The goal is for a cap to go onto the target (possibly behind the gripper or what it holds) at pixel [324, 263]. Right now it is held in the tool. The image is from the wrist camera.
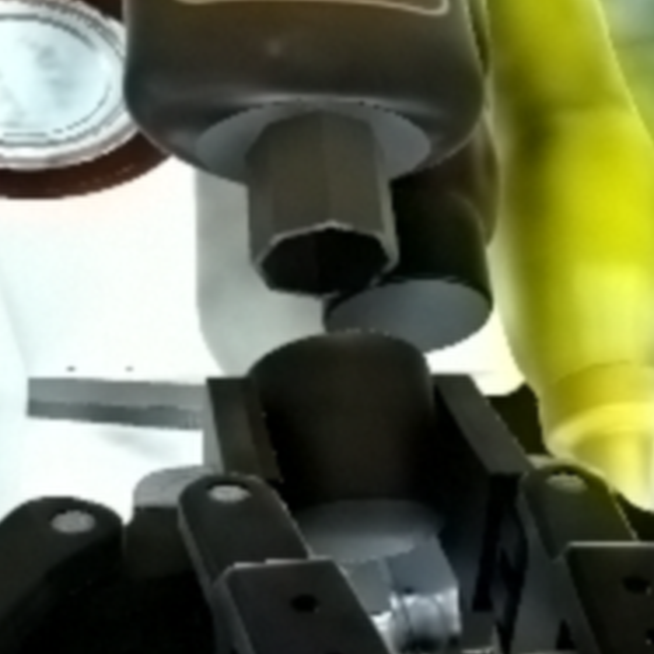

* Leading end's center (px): (335, 378)
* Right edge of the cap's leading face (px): (430, 368)
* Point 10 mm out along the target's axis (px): (329, 315)
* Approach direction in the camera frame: [-0.01, -0.88, 0.47]
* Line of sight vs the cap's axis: 62 degrees
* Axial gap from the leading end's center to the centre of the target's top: 21.4 mm
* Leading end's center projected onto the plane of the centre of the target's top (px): (325, 263)
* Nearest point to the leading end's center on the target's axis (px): (334, 378)
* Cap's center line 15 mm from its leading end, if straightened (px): (342, 466)
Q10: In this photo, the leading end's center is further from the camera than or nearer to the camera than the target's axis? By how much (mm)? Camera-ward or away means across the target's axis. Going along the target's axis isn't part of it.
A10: 0.0 mm
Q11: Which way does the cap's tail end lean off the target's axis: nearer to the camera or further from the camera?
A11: Nearer
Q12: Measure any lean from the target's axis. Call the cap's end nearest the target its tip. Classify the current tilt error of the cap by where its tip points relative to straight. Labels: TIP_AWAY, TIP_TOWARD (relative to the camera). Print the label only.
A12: TIP_AWAY
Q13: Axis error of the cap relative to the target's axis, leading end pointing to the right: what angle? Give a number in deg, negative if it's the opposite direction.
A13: -1
